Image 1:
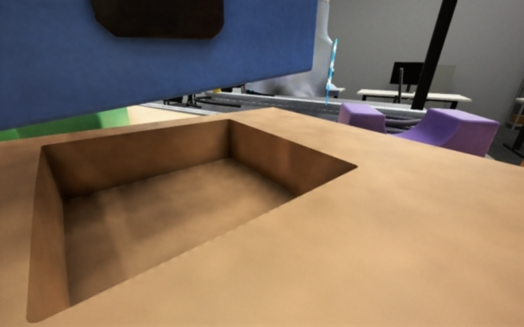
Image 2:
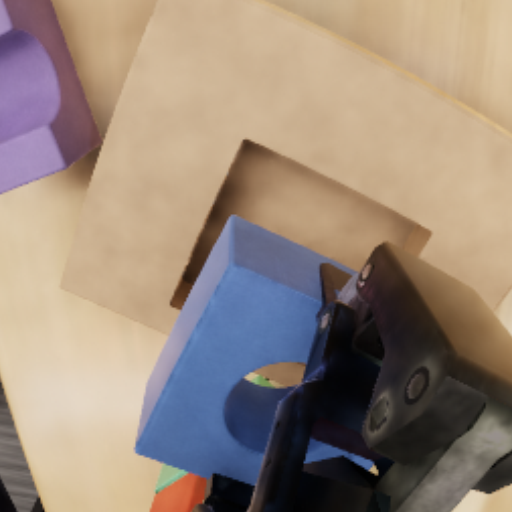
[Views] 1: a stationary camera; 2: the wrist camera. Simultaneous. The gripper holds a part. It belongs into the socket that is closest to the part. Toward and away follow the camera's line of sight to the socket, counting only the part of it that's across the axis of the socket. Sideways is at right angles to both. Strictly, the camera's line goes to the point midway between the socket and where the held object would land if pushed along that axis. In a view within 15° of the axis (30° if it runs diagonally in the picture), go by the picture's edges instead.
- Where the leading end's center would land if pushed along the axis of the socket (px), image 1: (160, 143)
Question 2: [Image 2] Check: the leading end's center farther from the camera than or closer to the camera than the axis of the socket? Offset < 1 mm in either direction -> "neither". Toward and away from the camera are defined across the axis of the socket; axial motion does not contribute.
Farther
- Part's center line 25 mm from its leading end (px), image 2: (285, 387)
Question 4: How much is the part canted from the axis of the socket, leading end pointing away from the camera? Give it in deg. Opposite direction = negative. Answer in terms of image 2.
1
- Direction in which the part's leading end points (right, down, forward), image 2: [-0.07, -0.56, 0.82]
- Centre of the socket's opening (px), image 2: (294, 269)
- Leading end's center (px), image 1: (148, 71)
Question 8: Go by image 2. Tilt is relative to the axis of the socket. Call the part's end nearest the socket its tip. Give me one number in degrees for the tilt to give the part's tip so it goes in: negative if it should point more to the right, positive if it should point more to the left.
-8°
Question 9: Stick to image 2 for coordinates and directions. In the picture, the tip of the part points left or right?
left
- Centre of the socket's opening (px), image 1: (192, 155)
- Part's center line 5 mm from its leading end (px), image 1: (144, 55)
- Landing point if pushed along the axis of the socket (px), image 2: (285, 310)
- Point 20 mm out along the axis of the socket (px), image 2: (291, 294)
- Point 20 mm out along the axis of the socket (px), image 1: (186, 92)
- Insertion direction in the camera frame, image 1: [-0.03, 0.91, 0.41]
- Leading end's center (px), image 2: (280, 344)
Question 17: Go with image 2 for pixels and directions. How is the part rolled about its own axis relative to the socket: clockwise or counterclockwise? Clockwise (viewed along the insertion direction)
Clockwise
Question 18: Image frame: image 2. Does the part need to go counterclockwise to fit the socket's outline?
Yes
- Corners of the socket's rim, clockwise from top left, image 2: (243, 136), (434, 232), (336, 380), (167, 306)
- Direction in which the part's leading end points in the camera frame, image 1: [0.03, 0.85, 0.53]
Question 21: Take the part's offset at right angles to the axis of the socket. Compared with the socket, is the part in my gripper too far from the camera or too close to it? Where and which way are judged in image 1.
It's too far from the camera.
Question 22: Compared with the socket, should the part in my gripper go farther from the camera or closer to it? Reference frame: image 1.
It should go closer to the camera.
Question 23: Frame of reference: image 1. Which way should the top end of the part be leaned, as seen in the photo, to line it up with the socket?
Right
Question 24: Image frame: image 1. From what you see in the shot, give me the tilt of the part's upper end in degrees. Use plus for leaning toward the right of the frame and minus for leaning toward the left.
-6°
